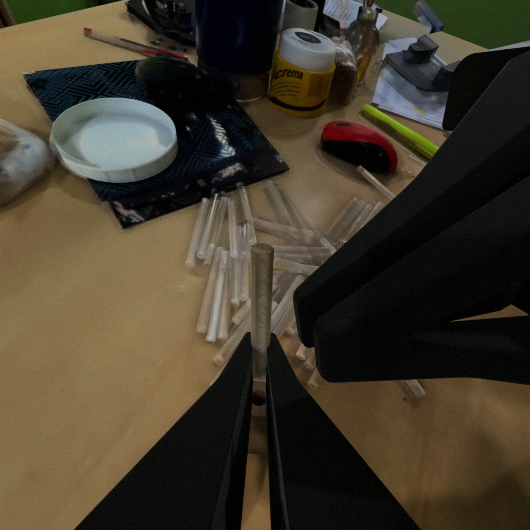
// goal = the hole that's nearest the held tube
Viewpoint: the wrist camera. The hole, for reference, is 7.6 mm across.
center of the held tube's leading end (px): (260, 373)
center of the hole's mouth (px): (258, 397)
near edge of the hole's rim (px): (258, 406)
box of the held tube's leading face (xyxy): [251, 366, 268, 381]
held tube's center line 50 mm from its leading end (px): (262, 258)
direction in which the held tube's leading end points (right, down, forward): [-0.02, 0.87, 0.49]
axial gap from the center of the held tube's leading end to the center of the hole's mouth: 0.0264 m
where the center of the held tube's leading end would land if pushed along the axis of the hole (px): (258, 410)
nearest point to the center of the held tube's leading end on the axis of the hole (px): (260, 360)
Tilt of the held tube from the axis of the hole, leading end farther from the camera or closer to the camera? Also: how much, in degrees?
closer, 4°
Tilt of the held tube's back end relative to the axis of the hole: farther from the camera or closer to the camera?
farther
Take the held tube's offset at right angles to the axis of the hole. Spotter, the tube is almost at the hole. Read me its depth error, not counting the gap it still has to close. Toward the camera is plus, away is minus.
+5.9 mm
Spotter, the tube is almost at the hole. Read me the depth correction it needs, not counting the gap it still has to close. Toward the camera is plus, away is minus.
-5.9 mm
